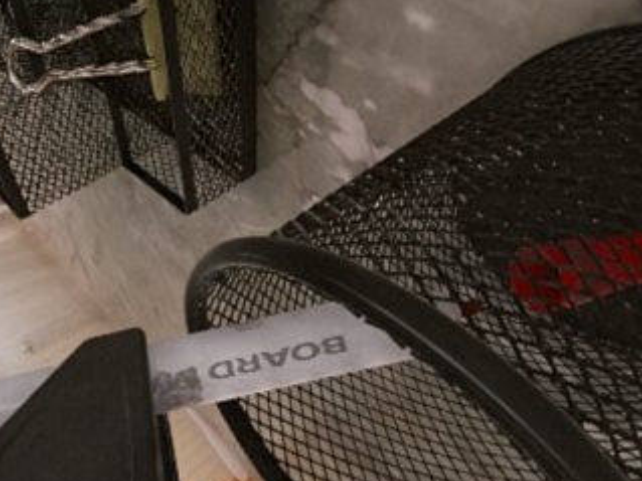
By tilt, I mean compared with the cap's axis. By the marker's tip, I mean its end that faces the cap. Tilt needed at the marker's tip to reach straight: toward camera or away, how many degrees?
Away, 8°

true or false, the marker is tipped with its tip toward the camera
true

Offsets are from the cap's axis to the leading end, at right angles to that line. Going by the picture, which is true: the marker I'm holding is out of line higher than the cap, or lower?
lower

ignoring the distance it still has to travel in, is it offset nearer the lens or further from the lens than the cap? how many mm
nearer the lens, 4 mm

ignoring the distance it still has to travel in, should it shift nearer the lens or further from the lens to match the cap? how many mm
further from the lens, 4 mm
